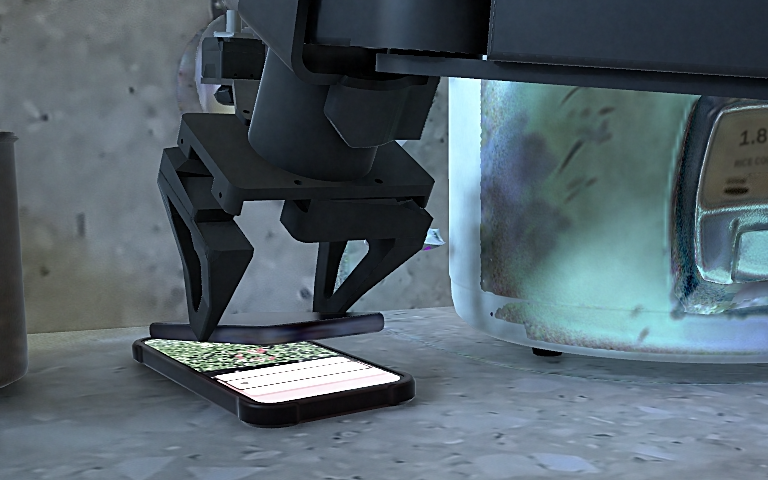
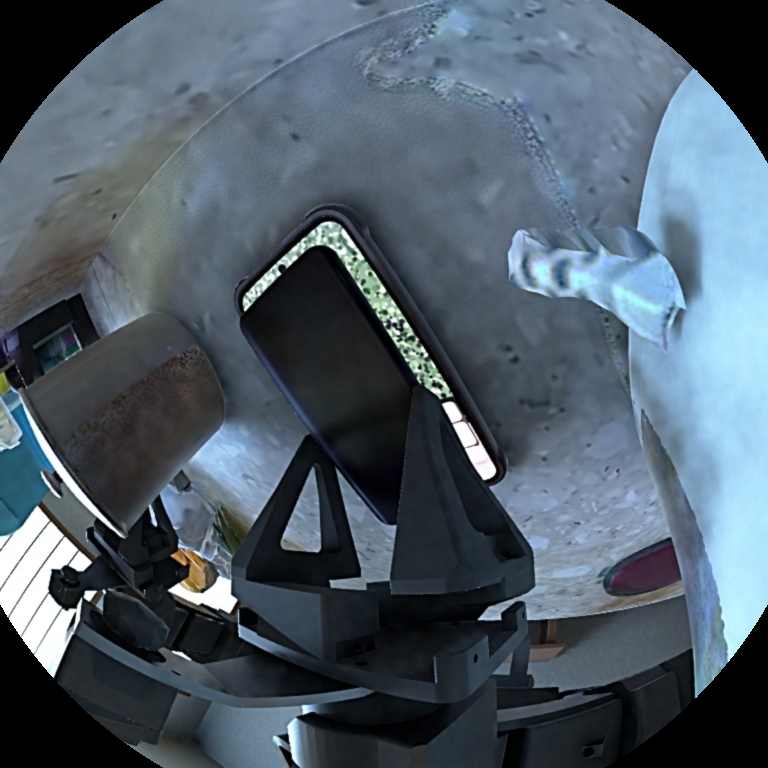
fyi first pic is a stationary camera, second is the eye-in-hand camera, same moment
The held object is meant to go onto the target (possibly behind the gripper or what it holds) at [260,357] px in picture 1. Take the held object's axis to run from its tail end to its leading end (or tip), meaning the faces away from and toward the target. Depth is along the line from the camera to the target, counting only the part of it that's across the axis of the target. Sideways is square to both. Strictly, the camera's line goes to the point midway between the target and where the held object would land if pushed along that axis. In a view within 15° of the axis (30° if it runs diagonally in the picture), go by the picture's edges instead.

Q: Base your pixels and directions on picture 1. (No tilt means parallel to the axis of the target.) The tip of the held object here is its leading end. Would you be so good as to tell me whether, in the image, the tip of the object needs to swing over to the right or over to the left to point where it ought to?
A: It needs to swing 3° over to the left.
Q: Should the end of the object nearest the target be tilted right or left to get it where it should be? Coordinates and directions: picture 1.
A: left
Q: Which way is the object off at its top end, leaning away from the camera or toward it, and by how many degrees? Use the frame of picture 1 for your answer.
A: Away from the camera, 7°
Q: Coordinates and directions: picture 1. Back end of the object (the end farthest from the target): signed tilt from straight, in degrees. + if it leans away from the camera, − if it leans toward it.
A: 7°
